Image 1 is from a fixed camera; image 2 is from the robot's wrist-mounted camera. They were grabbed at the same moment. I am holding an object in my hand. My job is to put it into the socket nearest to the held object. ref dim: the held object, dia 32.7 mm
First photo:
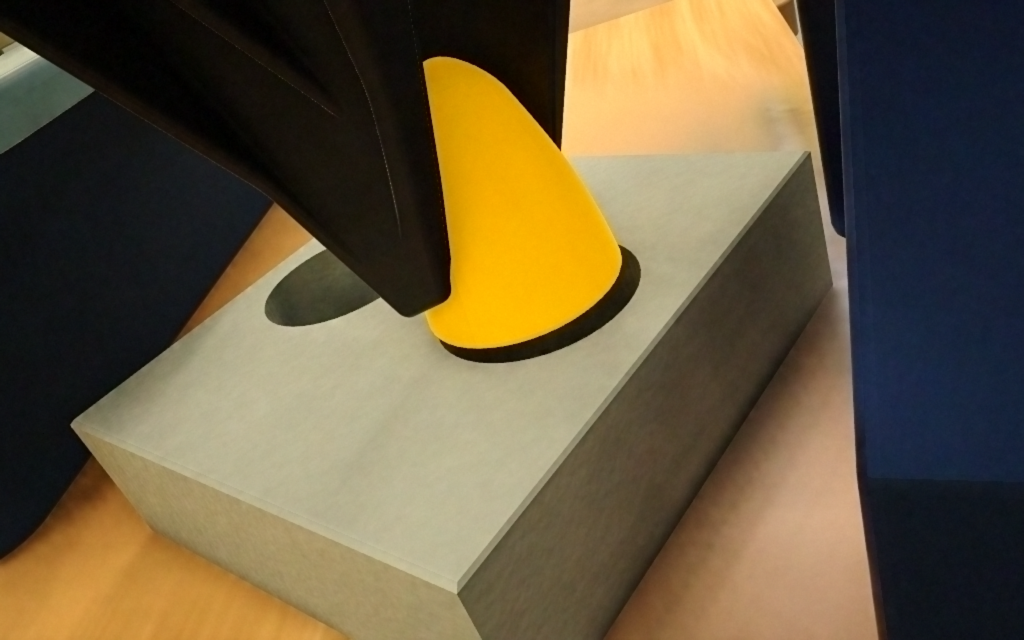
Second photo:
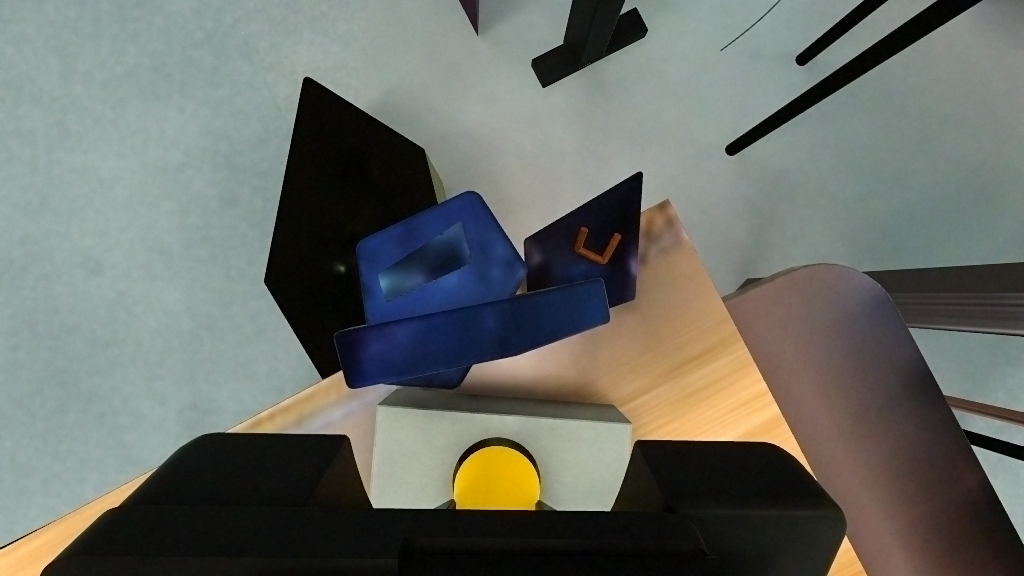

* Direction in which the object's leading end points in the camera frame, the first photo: [0.34, 0.81, 0.48]
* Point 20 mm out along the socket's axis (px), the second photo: (495, 508)
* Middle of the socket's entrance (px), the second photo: (496, 481)
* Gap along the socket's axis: 2 mm
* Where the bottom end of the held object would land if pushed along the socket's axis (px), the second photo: (497, 486)
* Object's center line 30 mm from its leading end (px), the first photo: (455, 117)

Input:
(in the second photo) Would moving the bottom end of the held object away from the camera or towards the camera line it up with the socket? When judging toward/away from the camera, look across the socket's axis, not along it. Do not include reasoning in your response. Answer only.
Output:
Towards

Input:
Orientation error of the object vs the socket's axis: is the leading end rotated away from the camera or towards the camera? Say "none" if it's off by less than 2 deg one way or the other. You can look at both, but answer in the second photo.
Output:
none

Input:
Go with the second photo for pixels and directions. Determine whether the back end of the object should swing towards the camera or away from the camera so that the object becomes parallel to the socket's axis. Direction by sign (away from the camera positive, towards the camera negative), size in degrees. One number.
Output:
-1
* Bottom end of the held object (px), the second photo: (497, 487)
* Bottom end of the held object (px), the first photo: (524, 288)
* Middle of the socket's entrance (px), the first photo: (536, 296)
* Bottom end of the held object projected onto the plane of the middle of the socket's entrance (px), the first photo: (527, 296)
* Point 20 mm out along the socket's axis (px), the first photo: (495, 186)
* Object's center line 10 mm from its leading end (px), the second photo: (496, 501)
